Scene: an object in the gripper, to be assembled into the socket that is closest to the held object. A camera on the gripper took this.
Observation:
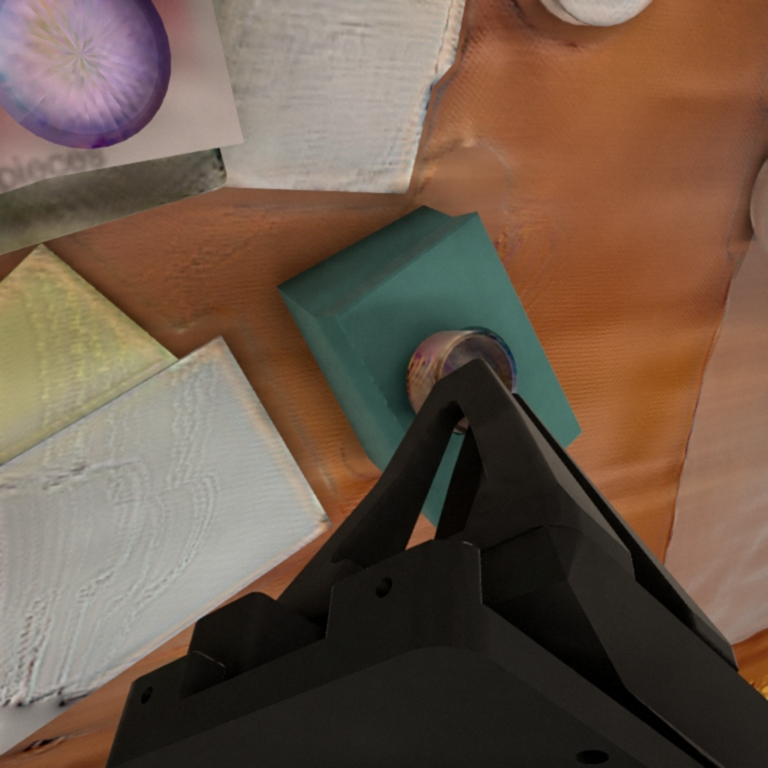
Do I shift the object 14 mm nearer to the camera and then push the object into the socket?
Not yet. That move goes the wrong way. Shift the object 14 mm further from the camera. Then guide it straight in.
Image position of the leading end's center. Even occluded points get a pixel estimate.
[448, 380]
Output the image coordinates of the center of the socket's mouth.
[474, 382]
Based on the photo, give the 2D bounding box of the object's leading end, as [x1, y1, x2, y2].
[406, 331, 486, 429]
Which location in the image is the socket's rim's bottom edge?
[470, 438]
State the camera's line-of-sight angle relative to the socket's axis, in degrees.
39°
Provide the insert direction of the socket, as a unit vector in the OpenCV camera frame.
[-0.52, -0.05, 0.85]
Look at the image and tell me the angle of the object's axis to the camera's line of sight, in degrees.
37°
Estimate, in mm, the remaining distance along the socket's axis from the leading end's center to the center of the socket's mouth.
6 mm
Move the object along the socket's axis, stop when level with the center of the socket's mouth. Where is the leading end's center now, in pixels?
[436, 379]
